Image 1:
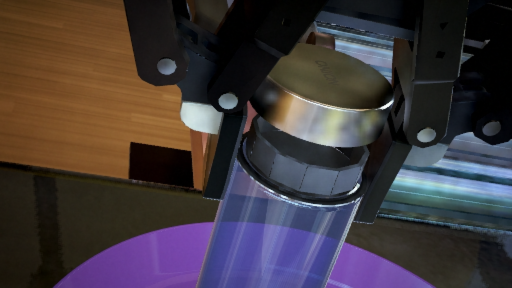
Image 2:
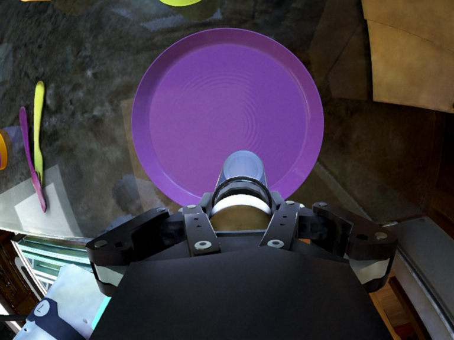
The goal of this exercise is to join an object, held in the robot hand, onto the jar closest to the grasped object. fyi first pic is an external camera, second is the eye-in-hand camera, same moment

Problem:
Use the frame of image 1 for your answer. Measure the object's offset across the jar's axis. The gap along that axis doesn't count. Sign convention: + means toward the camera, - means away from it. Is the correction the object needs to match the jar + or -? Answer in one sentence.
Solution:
The correction is +.

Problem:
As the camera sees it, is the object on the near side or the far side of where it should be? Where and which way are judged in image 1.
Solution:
the far side

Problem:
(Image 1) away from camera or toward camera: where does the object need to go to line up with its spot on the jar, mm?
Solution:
toward camera, 5 mm

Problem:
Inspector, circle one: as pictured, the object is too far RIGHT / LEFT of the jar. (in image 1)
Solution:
Left
